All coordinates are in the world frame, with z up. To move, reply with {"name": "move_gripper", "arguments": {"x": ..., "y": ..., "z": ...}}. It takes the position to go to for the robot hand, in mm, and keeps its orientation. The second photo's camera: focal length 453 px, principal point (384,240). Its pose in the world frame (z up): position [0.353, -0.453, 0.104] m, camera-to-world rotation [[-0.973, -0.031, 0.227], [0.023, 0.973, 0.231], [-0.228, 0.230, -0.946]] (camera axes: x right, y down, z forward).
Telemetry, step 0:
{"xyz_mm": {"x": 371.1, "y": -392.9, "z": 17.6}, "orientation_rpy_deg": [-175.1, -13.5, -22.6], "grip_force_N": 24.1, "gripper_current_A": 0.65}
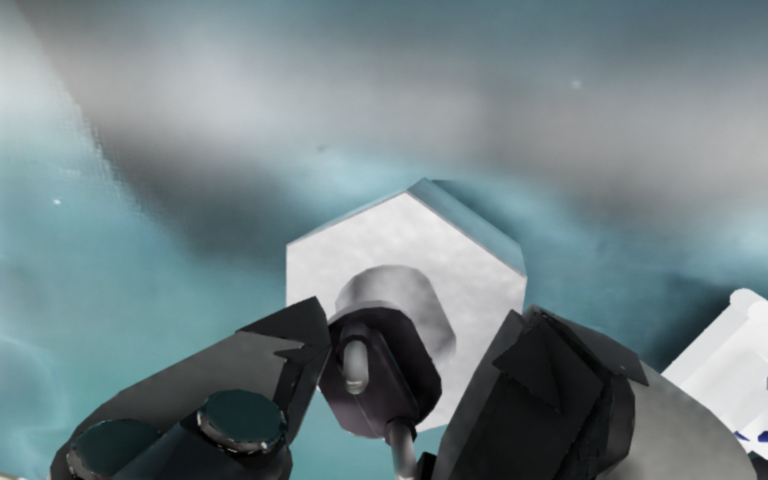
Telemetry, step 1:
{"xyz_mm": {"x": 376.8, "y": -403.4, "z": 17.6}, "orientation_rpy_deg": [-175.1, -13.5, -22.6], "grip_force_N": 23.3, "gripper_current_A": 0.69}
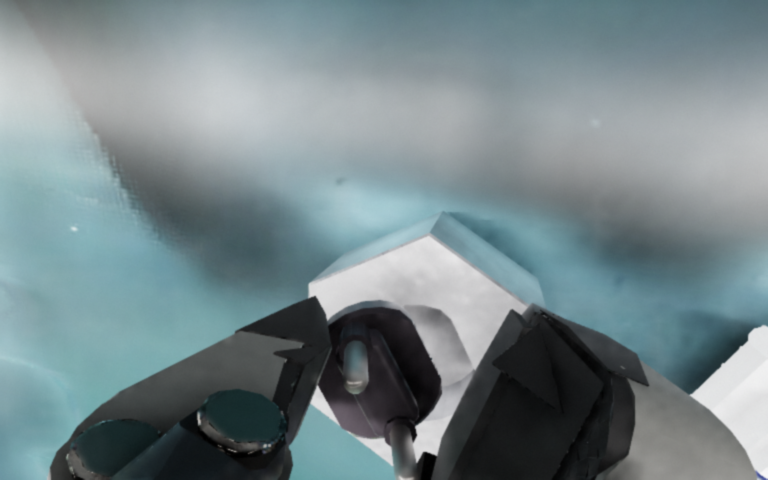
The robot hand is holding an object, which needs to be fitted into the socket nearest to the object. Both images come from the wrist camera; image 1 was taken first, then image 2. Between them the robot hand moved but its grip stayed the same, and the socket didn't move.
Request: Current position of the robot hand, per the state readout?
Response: {"x": 376.8, "y": -403.4, "z": 17.6}

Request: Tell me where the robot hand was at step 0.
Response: {"x": 371.1, "y": -392.9, "z": 17.6}

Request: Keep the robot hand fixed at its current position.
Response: {"name": "move_gripper", "arguments": {"x": 376.8, "y": -403.4, "z": 17.6}}
